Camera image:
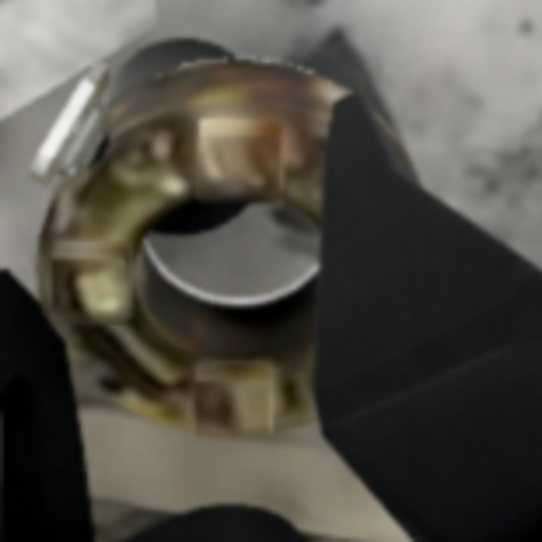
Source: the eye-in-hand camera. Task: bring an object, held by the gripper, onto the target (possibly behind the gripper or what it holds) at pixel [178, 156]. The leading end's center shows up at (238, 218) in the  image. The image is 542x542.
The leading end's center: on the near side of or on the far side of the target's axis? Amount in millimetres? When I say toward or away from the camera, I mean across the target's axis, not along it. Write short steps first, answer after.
Leading end at (238, 218), target at (178, 156)
Gap along the axis ≈ 6.4 mm
Pushed straight on, it lands at (239, 199)
Its miss has a component of 37.3 px to the far side
Scale that way ≈ 6.13 px/mm
Offset = 37.3 / 6.13 = 6.1 mm
Answer: 6.1 mm to the far side
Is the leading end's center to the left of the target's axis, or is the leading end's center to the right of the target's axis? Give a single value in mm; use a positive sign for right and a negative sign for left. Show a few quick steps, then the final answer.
Leading end at (238, 218), target at (178, 156)
Gap along the axis ≈ 6.4 mm
Pushed straight on, it lands at (239, 199)
Its miss has a component of 65.2 px right
Scale that way ≈ 6.69 px/mm
Offset = 65.2 / 6.69 = 9.7 mm
Answer: 9.7
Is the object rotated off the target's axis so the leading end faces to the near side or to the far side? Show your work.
Leading end at (238, 218)
50 mm back along its center line: (229, 463)
If it were straight, that would be at (229, 422)
The difference has a component of 43.1 px to the far side
At about 7.79 px/mm, that's 43.1 / 7.79 = 5.5 mm
Its rear end leans asin(5.5 / 50) = 6° that way, so its leading end points to the near side
Answer: Near side
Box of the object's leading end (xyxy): [60, 58, 416, 363]
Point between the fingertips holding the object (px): (191, 217)
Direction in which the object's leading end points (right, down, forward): [-0.02, -0.39, 0.92]
